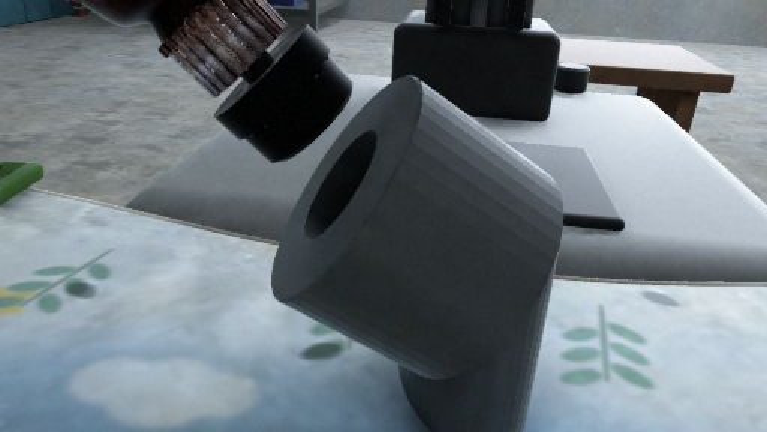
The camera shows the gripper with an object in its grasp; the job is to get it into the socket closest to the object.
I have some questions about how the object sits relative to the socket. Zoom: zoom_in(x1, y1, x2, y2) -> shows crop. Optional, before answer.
zoom_in(80, 0, 470, 390)
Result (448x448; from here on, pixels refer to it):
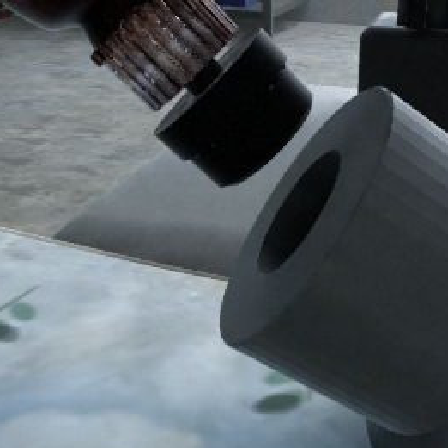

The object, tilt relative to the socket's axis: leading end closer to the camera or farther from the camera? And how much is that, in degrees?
Farther, 2°

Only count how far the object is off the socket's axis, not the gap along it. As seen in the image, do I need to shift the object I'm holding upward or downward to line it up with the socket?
downward

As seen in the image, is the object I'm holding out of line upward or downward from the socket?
upward

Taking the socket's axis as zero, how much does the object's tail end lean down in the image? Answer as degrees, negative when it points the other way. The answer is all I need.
-12
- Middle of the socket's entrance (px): (297, 211)
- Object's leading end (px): (268, 143)
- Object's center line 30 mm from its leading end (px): (154, 27)
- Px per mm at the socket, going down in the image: 4.9
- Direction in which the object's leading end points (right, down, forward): [0.66, 0.65, 0.39]
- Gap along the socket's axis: 12.4 mm
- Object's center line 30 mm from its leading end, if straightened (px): (133, 54)
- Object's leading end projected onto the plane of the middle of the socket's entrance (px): (318, 176)
